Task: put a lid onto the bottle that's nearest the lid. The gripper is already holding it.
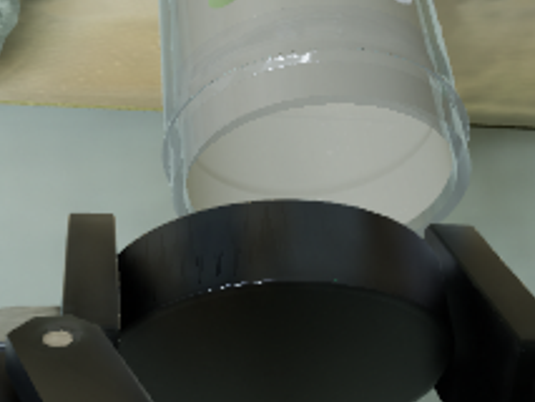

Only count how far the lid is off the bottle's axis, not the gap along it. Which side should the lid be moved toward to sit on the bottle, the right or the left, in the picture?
right

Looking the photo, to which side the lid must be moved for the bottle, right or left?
Right

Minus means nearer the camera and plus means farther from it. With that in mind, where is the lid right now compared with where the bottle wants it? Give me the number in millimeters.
+4 mm

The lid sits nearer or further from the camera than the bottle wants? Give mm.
Further, 4 mm.
